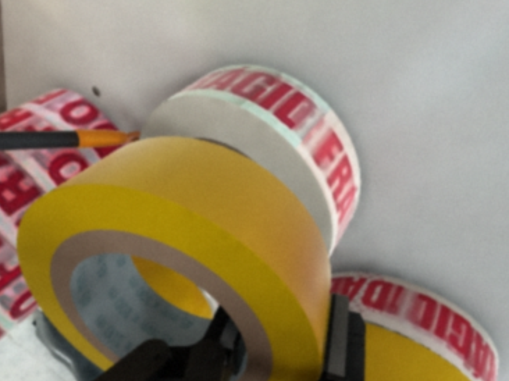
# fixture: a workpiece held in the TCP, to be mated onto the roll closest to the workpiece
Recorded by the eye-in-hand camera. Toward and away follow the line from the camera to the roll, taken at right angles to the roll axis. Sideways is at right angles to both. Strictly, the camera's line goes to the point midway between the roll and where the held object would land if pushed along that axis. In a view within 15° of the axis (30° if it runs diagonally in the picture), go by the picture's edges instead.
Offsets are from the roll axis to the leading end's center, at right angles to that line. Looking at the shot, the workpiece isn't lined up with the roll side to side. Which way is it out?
Right
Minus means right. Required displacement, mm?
10.0 mm
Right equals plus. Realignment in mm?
-10.0 mm
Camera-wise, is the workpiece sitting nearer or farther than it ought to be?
nearer
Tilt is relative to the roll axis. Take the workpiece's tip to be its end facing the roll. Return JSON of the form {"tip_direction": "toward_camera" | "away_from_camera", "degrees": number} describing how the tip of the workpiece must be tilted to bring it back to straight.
{"tip_direction": "toward_camera", "degrees": 17}
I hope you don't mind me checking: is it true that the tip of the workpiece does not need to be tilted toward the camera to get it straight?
No
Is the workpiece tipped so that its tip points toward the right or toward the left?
Its tip points toward the left.
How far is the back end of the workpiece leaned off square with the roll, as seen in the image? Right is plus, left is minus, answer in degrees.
6°
